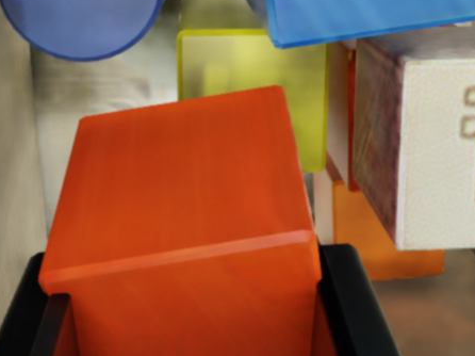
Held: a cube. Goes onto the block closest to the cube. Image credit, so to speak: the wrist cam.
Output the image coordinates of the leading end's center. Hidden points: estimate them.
(199, 174)
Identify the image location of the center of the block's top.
(254, 105)
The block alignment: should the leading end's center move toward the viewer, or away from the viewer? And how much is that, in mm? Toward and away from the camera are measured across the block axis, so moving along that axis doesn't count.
2 mm toward
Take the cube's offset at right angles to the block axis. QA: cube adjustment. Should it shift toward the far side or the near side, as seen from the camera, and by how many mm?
Near side, 2 mm
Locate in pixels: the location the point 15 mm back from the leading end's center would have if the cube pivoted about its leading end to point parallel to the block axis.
(200, 224)
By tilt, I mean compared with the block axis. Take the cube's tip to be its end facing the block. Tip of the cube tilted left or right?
Right
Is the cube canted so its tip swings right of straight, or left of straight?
Right
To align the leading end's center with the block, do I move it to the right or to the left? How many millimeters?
11 mm right
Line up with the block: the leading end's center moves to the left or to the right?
right
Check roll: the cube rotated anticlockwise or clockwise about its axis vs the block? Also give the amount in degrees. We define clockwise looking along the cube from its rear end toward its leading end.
11° anticlockwise
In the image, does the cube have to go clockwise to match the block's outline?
Yes.
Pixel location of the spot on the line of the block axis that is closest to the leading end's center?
(268, 151)
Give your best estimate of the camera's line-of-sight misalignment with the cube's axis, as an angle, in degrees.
42
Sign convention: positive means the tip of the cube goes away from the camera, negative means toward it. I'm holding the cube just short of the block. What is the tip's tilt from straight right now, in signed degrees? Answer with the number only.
-18
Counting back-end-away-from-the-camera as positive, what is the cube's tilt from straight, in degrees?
18 degrees
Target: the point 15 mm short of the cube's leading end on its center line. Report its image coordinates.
(199, 255)
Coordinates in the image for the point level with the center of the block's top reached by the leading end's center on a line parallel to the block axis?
(197, 124)
